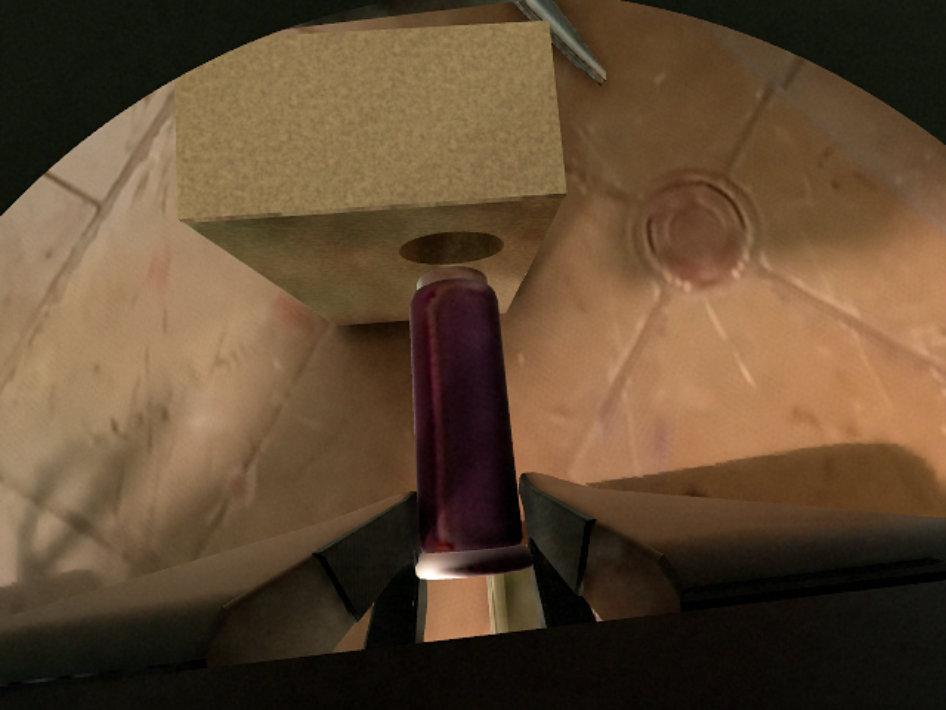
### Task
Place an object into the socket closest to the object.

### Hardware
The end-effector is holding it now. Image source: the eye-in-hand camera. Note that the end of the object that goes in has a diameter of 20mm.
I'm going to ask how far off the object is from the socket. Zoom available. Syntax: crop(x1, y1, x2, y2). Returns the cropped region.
crop(200, 100, 760, 660)
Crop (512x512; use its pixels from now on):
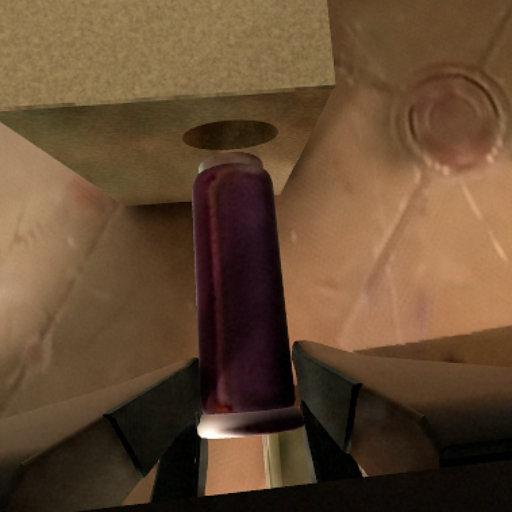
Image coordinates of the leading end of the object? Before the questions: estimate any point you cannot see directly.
(230, 166)
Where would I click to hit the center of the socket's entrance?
(230, 136)
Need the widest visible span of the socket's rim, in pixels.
96
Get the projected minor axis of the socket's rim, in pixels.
29
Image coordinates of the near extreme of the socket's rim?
(229, 120)
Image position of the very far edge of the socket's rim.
(231, 149)
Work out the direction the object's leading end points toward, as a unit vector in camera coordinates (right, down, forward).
[-0.08, -0.95, 0.31]
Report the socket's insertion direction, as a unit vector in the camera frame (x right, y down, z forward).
[-0.08, -0.99, 0.10]
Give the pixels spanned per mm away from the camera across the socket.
1.2
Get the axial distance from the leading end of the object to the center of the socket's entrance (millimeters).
7.7
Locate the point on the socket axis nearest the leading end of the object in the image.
(232, 166)
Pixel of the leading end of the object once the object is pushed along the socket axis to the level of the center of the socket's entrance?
(228, 136)
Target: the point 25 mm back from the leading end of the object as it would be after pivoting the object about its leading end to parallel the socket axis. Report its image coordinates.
(238, 265)
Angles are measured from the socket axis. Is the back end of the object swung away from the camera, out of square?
No
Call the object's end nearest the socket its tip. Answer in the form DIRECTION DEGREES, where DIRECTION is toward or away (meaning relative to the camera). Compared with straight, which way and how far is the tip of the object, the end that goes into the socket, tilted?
away 12
